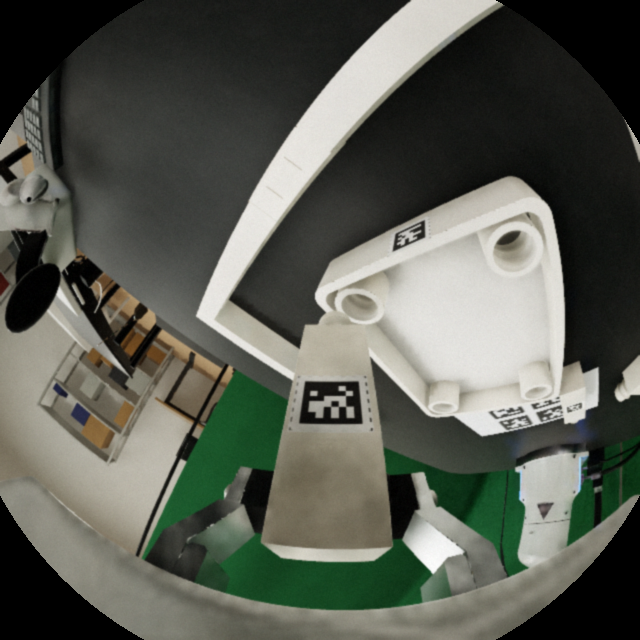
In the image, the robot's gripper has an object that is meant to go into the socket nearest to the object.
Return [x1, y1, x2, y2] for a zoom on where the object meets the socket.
[250, 240, 460, 450]
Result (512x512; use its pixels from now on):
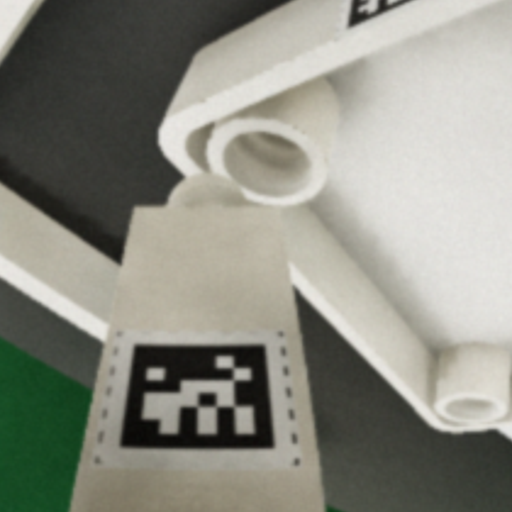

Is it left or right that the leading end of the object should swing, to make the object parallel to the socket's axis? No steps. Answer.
Right
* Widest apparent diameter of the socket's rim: 92 px
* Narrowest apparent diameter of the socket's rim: 62 px
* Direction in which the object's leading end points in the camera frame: [0.06, -0.48, 0.87]
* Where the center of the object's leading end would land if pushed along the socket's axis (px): (223, 163)
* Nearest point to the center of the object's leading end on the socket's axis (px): (253, 209)
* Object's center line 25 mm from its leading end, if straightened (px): (178, 287)
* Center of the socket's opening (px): (266, 165)

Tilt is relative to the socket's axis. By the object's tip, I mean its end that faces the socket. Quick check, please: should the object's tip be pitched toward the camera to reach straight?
Yes
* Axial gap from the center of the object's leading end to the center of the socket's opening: 15 mm
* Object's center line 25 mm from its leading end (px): (206, 263)
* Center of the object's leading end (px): (207, 206)

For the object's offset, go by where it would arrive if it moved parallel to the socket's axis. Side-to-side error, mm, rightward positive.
-11 mm

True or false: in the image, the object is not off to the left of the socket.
False

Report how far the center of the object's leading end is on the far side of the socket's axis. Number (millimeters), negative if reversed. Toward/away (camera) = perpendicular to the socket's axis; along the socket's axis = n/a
5

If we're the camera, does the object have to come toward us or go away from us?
toward us
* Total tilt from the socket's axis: 26°
